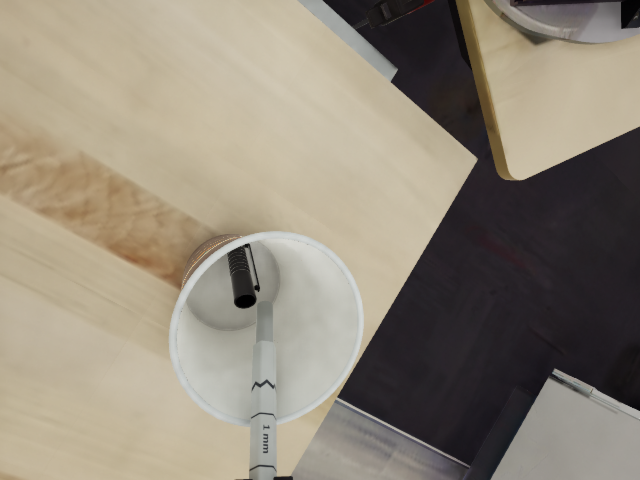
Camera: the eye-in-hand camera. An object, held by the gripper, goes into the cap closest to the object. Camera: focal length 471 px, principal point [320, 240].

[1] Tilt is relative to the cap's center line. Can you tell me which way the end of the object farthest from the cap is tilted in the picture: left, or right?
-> Left
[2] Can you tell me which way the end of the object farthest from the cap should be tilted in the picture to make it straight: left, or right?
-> Right
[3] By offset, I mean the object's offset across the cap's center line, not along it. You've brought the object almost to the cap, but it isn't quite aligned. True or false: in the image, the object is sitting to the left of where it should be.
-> False
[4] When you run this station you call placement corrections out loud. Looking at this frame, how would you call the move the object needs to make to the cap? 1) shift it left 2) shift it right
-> 1
